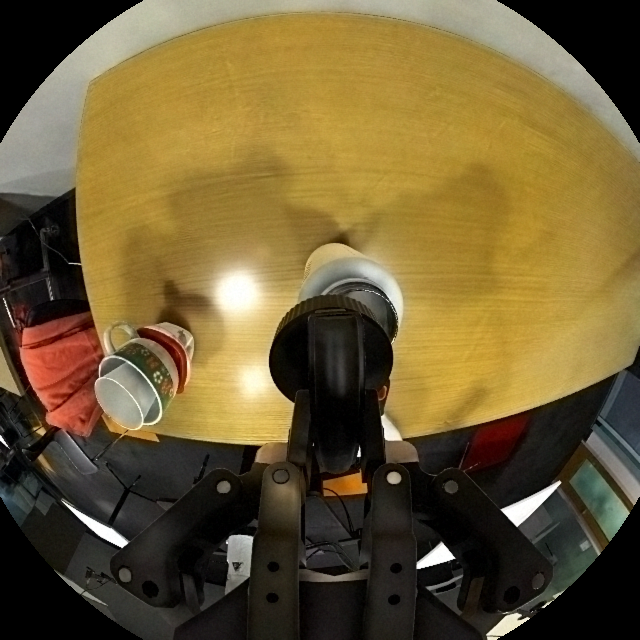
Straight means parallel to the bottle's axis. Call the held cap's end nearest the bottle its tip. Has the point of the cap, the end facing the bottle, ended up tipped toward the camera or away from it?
Toward the camera
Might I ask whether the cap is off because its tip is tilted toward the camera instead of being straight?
Yes
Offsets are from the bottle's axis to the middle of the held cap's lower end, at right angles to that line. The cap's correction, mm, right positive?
21 mm
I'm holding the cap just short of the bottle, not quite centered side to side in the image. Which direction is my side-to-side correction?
Rightward.
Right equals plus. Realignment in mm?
21 mm
